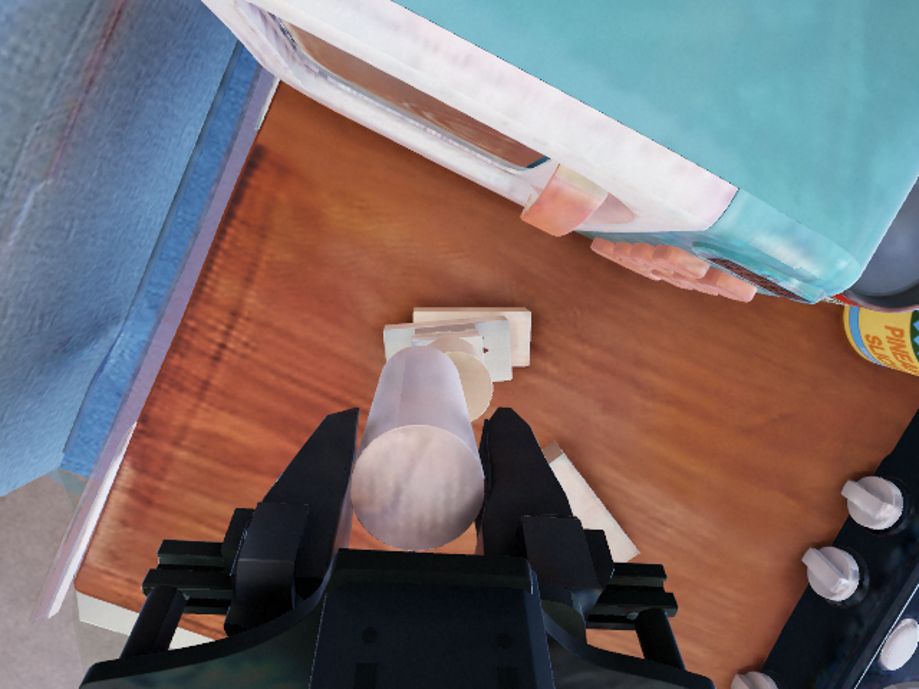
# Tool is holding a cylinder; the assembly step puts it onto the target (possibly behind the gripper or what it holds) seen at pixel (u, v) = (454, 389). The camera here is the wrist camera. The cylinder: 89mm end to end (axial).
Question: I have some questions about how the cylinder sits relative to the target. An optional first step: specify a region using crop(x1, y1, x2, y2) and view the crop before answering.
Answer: crop(250, 260, 540, 550)
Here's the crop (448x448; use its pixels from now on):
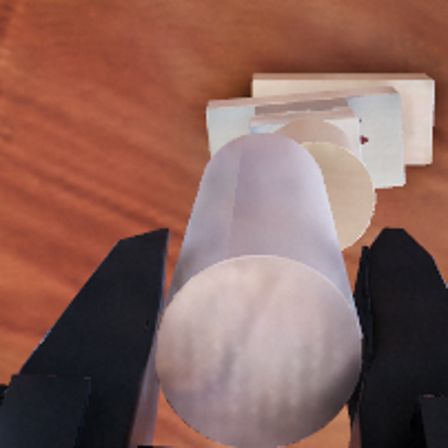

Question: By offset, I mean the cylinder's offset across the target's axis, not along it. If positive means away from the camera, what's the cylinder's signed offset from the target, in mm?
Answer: -5.1 mm

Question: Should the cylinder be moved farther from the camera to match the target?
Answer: Yes

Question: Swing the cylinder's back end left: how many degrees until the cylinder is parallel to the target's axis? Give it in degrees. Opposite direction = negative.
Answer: -1

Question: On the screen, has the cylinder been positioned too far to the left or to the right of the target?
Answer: It has been positioned too far to the left.
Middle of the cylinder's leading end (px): [262, 192]
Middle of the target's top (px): [316, 200]
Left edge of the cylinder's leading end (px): [201, 201]
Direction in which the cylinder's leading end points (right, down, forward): [-0.06, -0.19, 0.98]
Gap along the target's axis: 3.5 mm
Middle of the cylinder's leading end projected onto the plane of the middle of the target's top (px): [262, 188]
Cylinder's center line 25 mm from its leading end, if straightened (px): [264, 224]
